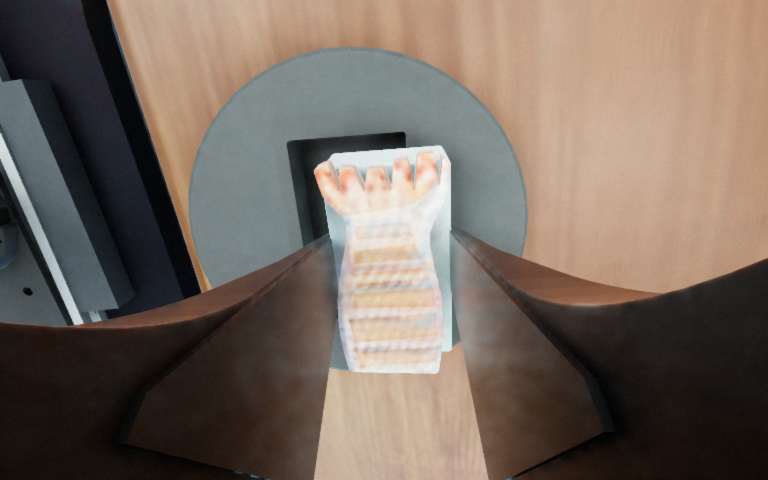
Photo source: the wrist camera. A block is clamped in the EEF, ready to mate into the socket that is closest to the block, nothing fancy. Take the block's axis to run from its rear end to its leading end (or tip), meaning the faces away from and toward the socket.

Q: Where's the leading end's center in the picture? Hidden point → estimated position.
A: (393, 241)

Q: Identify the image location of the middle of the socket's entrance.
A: (356, 234)

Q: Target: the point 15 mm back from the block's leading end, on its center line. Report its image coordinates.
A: (393, 260)

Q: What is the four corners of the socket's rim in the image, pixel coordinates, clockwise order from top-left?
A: (285, 140), (406, 131), (416, 315), (315, 320)

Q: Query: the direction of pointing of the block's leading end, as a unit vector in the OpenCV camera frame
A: [0.04, -0.42, 0.91]

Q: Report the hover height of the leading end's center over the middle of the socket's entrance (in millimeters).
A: 6

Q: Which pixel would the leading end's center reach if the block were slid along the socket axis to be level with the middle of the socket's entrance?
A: (393, 236)

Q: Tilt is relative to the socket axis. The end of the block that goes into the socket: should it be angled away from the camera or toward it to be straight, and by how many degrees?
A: Away from the camera, 5°

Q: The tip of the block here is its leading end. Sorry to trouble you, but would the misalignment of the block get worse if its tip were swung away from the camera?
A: No

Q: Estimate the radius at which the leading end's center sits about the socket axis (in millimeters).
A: 14

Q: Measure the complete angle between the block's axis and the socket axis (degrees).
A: 5
